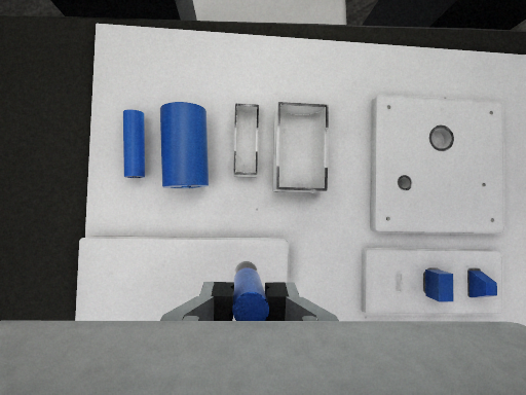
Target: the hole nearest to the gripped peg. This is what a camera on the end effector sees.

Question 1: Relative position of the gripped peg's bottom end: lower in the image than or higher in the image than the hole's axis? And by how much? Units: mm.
higher, 4.0 mm
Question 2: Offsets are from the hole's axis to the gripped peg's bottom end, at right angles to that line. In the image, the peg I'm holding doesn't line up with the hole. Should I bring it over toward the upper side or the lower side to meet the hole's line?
lower
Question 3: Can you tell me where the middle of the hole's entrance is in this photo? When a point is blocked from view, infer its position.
[246, 272]
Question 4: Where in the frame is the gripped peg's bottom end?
[247, 280]
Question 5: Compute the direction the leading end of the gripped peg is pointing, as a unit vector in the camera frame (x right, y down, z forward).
[-0.09, 0.03, 1.00]
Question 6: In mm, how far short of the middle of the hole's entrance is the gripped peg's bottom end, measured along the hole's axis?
Hard to tell from nearly end-on: about 29 to 52 mm. A look from the side would help.
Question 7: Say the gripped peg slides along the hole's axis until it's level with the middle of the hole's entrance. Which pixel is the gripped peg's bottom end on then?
[245, 267]
